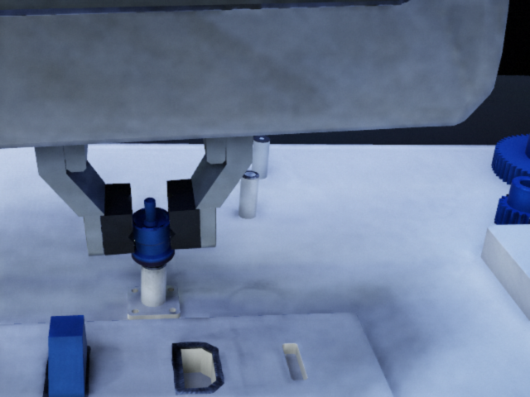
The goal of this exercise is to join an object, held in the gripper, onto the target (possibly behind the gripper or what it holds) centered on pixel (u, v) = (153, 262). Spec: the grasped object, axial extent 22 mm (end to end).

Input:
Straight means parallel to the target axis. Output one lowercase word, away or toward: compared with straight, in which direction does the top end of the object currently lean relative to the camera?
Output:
toward
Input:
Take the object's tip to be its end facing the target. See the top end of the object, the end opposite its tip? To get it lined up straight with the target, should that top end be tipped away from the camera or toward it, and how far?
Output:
Away from the camera, 8 degrees.
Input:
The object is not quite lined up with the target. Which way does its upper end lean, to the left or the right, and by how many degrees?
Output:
To the left, 3°
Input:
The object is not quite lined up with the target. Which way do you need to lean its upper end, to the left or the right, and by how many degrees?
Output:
To the right, 3°
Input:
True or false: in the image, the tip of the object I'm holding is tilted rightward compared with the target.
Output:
True
